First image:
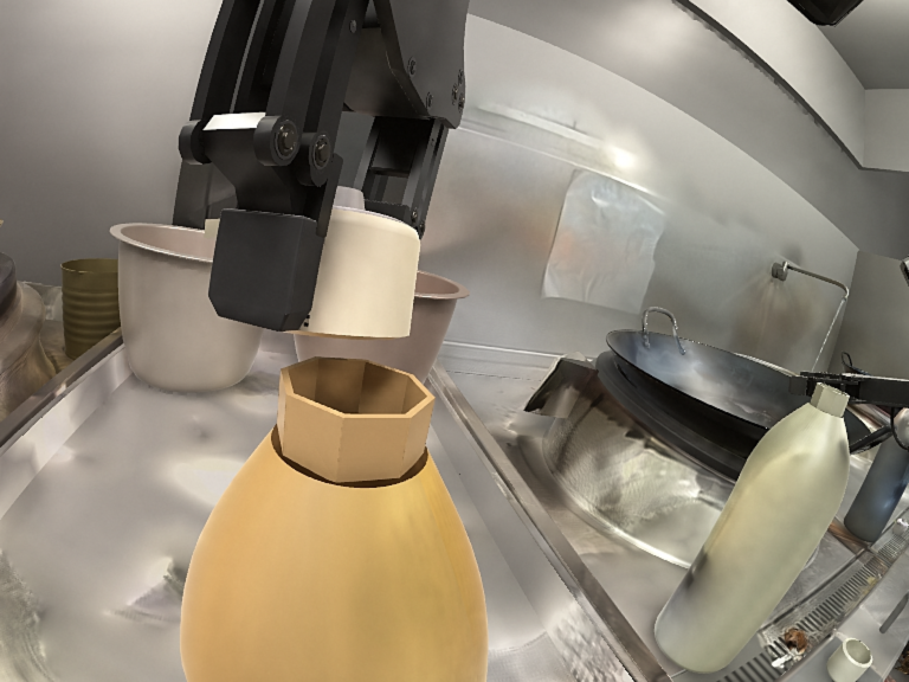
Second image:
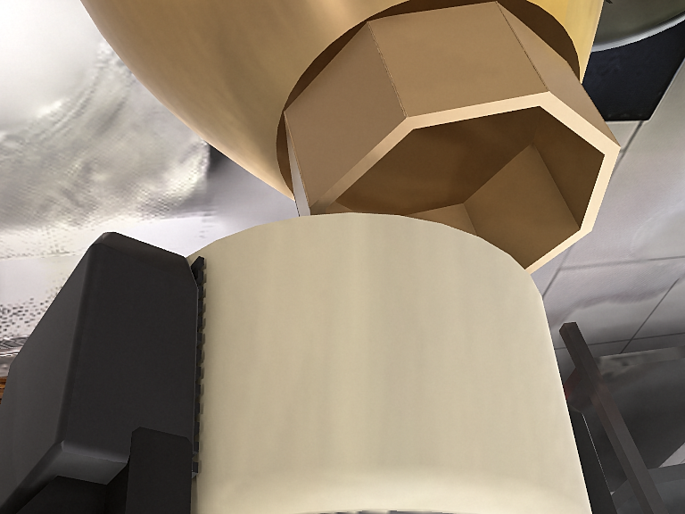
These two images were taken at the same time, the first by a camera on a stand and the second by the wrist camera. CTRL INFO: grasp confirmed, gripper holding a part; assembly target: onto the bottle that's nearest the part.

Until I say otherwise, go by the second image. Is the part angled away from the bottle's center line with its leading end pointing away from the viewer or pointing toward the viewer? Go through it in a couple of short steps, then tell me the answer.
If it were straight, the part would be seen about 59° from end-on
It's seen about 57° from end-on
Its back end leans 59 - 57 = 2° toward the viewer, so its leading end points away from the viewer
Final answer: Away

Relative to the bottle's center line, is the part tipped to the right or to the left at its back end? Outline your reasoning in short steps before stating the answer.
Leading end at [342, 331]
10 mm back along its center line: [347, 429]
If it were straight, that would be at [368, 427]
The difference has a component of 20.0 px to the left
At about 11.51 px/mm, that's 20.0 / 11.51 = 1.7 mm
Its back end leans asin(1.7 / 10) = 10° that way, so its leading end points to the right
Final answer: Left

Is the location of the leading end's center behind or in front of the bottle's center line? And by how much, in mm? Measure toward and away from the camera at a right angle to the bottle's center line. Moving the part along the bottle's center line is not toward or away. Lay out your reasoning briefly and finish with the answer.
The second image: leading end at [342, 331], bottle at [462, 220]
The first image: leading end at [324, 330], bottle at [356, 383]
Let g be the gap along the axis, d the offset away from the second image's camera, and s the offset to the right in the second image
s ≈ -14.2 mm
In the second image it looks 5.3 mm out along the axis: 0.81 g + 0.59 d + 0.07 s = 5.3
In the first image it looks -8.6 mm across the axis (right is positive): -0.87 d + 0.5 s = -8.6
Solving: g = 6.5 mm, d = 1.7 mm
Final answer: Behind, 1.7 mm
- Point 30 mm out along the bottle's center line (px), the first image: [382, 230]
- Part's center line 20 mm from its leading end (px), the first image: [336, 239]
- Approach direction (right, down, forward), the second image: [-0.22, -0.77, 0.60]
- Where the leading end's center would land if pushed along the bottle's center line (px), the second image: [328, 277]
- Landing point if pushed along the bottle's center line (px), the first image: [321, 358]
